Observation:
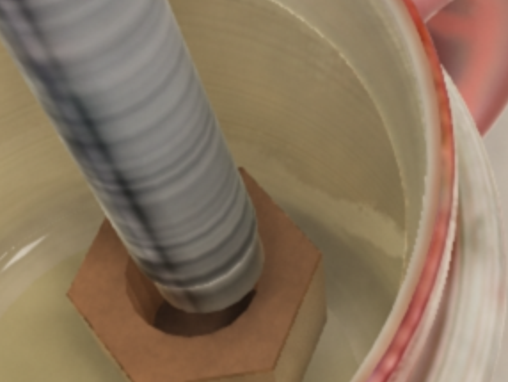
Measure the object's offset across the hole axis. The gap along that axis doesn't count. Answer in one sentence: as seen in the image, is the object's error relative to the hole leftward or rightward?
Its error is rightward.
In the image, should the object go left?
Yes
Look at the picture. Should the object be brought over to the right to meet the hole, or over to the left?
left
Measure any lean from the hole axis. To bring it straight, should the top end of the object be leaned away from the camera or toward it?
Lean it 12.0 degrees toward the camera.
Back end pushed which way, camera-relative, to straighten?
Toward the camera.
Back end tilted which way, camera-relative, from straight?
Away from the camera.
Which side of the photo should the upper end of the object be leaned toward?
The right.
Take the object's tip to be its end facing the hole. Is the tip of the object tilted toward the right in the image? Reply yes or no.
yes
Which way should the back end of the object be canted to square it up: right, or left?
It should be canted right.
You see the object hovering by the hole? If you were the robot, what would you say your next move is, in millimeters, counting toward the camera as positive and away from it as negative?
-1.8 mm
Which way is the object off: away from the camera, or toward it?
toward
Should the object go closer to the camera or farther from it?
Farther
